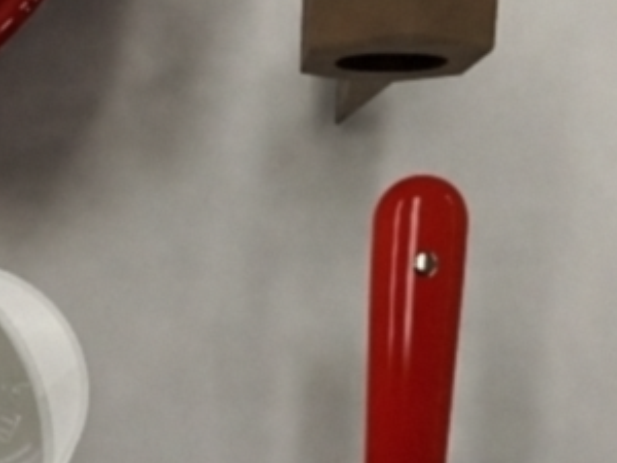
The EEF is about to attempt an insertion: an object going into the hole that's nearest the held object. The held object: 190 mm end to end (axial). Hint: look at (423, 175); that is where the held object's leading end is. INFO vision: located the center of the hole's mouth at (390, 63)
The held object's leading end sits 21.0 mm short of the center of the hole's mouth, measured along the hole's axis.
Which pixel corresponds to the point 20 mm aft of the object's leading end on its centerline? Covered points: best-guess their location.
(415, 284)

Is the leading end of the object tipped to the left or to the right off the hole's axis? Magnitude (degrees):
0°

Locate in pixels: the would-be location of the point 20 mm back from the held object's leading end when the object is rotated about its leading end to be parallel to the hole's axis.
(416, 284)

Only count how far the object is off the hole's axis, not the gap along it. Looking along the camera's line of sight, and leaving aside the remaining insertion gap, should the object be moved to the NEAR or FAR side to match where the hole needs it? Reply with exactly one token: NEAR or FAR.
FAR

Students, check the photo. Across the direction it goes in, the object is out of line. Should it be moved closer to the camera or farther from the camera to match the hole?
Farther

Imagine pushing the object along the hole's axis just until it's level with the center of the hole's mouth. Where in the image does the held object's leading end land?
(430, 54)
